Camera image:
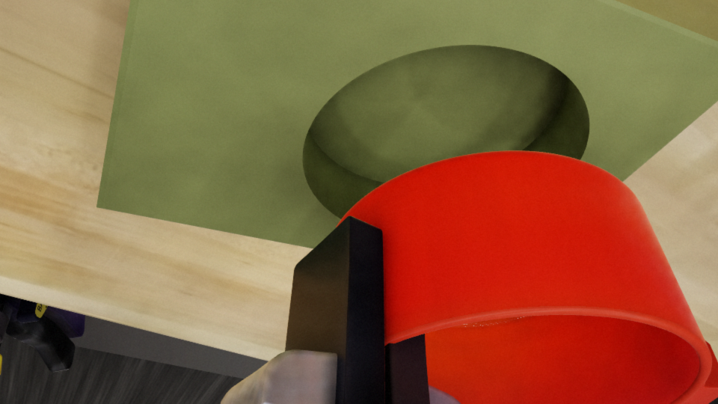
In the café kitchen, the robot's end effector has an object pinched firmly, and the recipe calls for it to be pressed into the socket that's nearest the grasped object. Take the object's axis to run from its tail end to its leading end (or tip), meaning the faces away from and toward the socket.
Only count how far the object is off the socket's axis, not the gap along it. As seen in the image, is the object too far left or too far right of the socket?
Too far right
